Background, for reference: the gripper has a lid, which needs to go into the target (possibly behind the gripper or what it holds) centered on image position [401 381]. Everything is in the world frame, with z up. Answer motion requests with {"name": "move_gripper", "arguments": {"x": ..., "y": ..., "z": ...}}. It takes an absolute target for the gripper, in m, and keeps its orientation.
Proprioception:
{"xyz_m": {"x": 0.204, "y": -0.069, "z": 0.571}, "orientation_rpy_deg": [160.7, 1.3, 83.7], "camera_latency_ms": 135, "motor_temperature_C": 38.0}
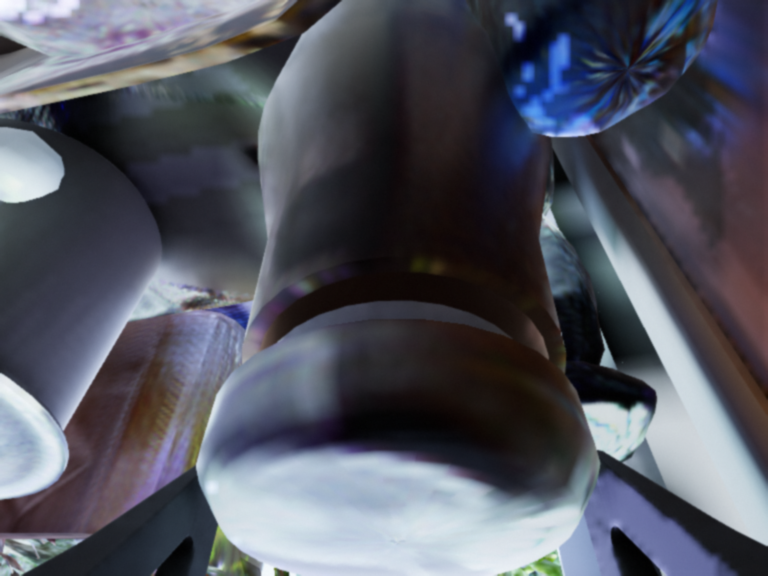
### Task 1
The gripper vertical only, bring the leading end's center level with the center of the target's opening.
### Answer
{"name": "move_gripper", "arguments": {"x": 0.204, "y": -0.069, "z": 0.567}}

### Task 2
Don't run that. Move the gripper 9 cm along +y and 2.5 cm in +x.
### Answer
{"name": "move_gripper", "arguments": {"x": 0.229, "y": 0.021, "z": 0.571}}
